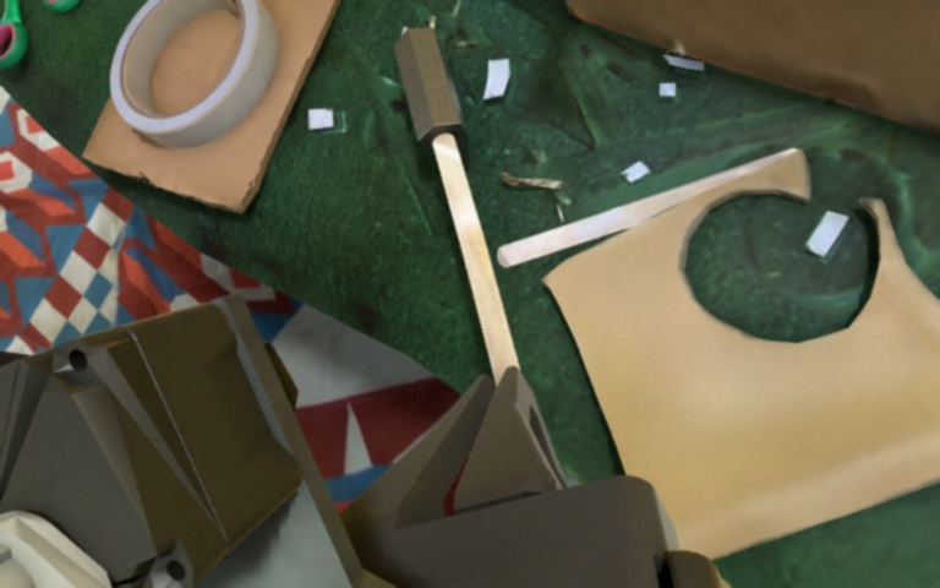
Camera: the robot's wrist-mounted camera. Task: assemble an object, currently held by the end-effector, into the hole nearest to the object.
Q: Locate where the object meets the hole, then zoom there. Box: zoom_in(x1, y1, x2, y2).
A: zoom_in(370, 80, 500, 210)
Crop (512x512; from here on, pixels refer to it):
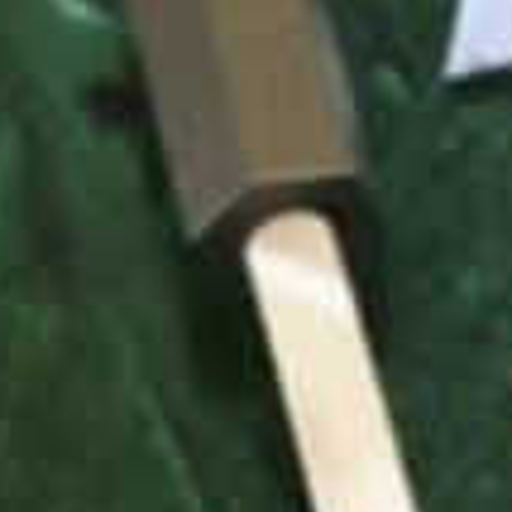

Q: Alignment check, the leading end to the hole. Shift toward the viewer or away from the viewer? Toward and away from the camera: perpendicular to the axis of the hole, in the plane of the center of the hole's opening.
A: Away

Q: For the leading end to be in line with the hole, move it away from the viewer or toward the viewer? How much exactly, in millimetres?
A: 5.7 mm away

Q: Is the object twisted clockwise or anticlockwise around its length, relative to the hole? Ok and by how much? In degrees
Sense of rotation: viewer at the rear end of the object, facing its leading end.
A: 8° clockwise

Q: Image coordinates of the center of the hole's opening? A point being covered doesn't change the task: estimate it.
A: (290, 233)

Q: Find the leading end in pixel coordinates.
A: (283, 221)

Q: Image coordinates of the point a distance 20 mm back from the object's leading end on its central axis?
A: (328, 389)

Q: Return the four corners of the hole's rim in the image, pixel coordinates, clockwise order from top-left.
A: (231, 245), (334, 201), (348, 222), (247, 265)

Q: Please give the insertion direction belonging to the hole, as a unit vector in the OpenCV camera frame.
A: [-0.24, -0.92, 0.32]

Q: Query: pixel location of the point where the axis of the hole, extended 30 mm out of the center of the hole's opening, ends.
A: (358, 484)

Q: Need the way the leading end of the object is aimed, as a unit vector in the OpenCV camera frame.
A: [-0.24, -0.91, 0.33]

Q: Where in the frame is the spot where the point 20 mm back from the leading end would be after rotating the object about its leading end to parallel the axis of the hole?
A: (329, 390)

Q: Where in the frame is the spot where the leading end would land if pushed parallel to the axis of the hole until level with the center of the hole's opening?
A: (278, 203)
